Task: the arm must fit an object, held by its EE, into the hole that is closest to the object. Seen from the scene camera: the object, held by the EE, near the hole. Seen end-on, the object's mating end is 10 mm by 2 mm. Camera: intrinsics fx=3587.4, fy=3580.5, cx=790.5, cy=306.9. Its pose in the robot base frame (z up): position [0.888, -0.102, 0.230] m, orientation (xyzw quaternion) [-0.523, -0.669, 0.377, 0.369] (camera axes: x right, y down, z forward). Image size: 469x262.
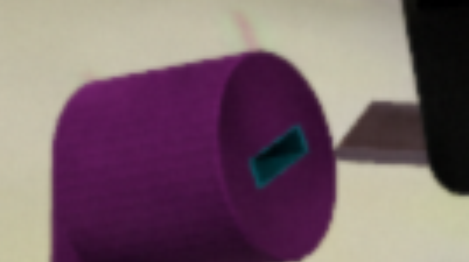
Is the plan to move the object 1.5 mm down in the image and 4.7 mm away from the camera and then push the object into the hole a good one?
No. That move goes the wrong way. Swing the object's rear end 11° up in the image, pivoting on its leading end. Turn it 14° clockwise, as seen from its rear end. Shift the object 1.5 mm down in the image and 4.7 mm towards the camera. Then guide it straight in.
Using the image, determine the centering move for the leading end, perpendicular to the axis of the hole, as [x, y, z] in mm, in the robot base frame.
[4.9, -0.8, -0.2]
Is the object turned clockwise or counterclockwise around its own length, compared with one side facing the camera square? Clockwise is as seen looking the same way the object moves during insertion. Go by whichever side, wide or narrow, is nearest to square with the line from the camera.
Counterclockwise
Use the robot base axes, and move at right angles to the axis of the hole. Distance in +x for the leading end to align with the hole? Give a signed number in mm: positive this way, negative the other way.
+4.9
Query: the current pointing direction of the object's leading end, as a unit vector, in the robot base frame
[-0.20, -0.96, -0.20]
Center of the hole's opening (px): (279, 156)
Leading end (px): (353, 130)
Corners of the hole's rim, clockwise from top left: (252, 160), (296, 126), (305, 151), (260, 185)
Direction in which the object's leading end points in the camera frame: [-0.92, -0.07, 0.38]
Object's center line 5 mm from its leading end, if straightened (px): (390, 123)
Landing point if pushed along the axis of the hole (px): (298, 140)
